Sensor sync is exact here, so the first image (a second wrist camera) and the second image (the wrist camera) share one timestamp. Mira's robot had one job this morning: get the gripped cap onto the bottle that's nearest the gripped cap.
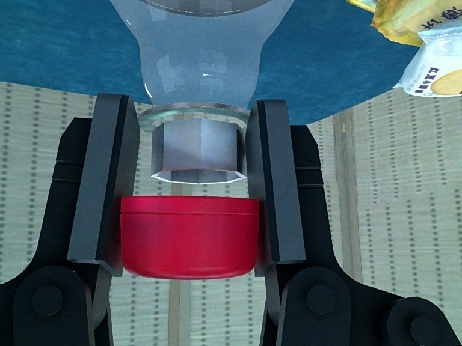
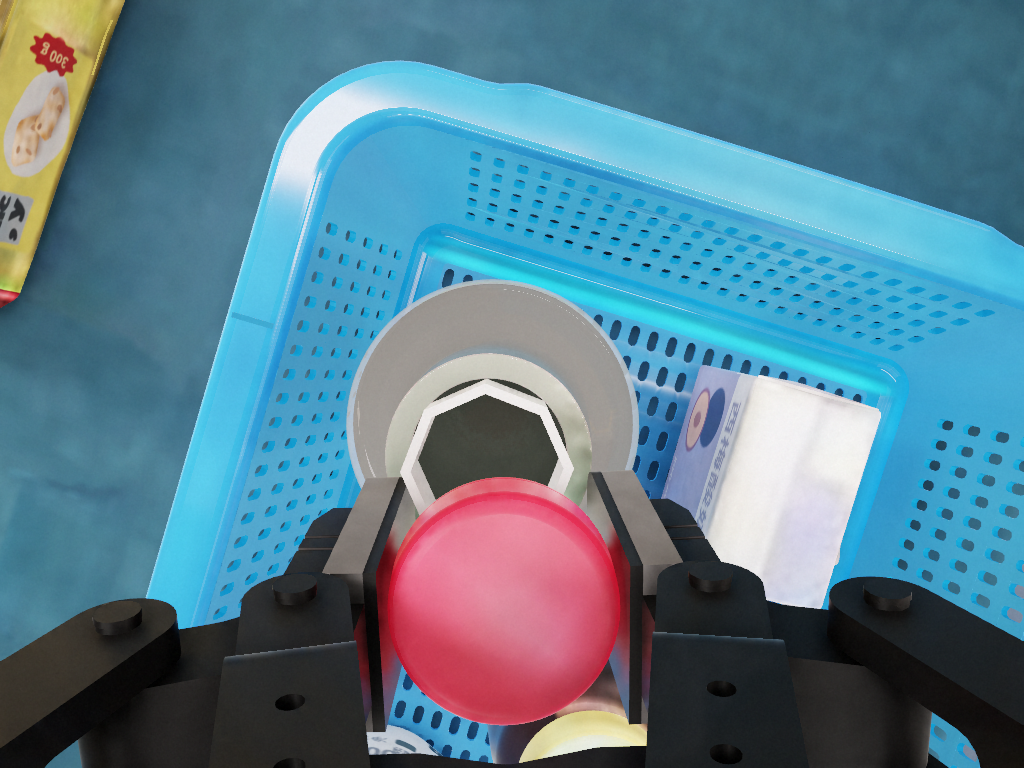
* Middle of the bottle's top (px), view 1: [199, 176]
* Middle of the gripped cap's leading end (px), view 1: [191, 199]
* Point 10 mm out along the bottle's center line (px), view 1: [199, 214]
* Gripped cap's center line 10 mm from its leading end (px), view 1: [190, 244]
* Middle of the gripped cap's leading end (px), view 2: [503, 586]
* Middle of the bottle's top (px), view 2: [486, 470]
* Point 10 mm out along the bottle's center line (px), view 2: [485, 481]
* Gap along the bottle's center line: 7.8 mm
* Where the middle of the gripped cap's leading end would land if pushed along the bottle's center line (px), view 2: [503, 572]
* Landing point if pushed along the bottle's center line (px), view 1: [191, 165]

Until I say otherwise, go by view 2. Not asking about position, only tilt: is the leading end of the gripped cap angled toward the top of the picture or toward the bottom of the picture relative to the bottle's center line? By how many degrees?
4° down

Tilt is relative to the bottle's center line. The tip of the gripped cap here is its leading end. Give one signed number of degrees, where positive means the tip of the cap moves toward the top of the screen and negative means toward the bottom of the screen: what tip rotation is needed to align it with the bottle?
4

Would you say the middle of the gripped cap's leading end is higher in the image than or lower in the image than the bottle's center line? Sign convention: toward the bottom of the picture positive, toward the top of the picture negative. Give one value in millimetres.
15.2

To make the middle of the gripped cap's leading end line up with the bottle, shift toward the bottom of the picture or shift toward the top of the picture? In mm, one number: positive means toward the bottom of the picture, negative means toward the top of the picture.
-15.2

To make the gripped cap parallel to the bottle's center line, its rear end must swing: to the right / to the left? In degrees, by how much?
1° left
